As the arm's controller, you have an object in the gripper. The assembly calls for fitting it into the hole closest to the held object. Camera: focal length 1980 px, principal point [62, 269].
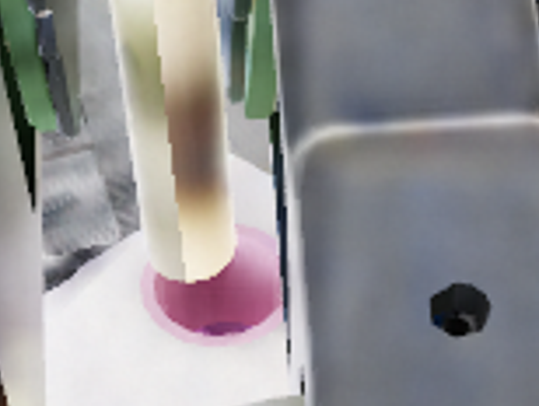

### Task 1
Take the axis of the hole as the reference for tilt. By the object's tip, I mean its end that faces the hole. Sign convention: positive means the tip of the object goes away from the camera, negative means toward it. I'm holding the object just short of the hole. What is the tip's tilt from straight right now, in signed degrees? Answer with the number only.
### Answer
4

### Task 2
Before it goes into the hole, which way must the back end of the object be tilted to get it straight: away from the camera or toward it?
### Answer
The back end must be tilted 4° away from the camera.

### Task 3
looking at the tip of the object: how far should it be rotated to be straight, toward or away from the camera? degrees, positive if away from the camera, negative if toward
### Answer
-4°

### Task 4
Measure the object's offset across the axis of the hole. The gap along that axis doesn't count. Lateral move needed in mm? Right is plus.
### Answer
2.5 mm

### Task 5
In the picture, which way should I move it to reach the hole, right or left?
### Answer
right
